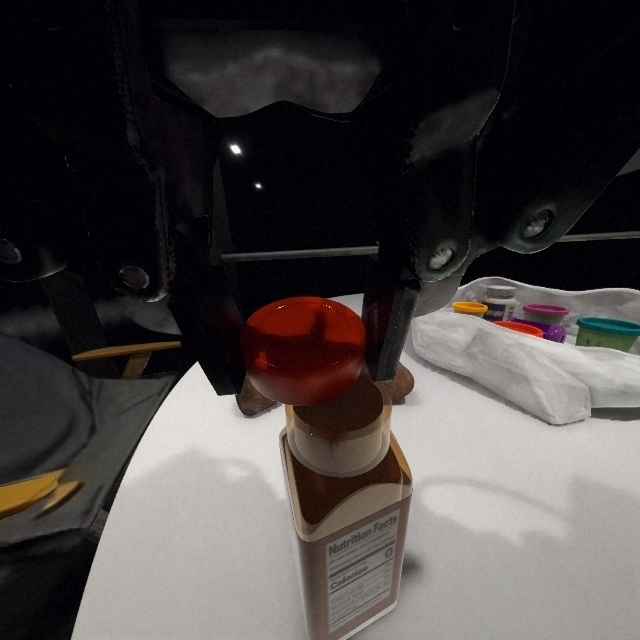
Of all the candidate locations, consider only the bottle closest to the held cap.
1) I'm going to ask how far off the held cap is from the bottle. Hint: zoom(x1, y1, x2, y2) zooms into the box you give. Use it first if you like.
zoom(170, 190, 460, 480)
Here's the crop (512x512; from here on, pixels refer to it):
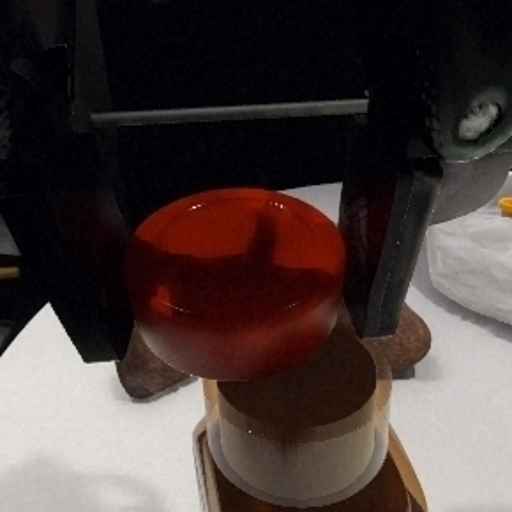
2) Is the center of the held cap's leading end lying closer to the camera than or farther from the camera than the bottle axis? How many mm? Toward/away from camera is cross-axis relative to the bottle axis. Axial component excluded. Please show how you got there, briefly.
Bottom at (238,291), bottle at (294,362)
Gap along the axis ≈ 11.6 mm
Pushed straight on, it lands at (241,336)
Its miss has a component of 29.1 px farther from the camera
Scale that way ≈ 2.77 px/mm
Offset = 29.1 / 2.77 = 10.5 mm
Answer: farther, 10.5 mm
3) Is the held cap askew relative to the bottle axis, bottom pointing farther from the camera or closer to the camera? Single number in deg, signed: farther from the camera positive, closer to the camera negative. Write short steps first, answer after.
If it were straight, the held cap would be seen about 63° from end-on
It's seen about 45° from end-on
Its tail end leans 63 - 45 = 18° closer to the camera, so its bottom points farther from the camera
Answer: 18
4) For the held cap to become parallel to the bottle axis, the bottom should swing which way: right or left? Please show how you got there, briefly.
Bottom at (238,291)
10 mm back along its center line: (236,257)
If it were straight, that would be at (234,250)
The difference has a component of 1.6 px right
At about 4.71 px/mm, that's 1.6 / 4.71 = 0.3 mm
Its tail end leans asin(0.3 / 10) = 2° that way, so its bottom points left
Answer: right
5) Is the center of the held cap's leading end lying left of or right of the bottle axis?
left
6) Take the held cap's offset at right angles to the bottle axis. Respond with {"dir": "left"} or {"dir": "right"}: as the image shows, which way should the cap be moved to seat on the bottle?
{"dir": "right"}
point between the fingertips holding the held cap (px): (241,319)
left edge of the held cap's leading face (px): (137,295)
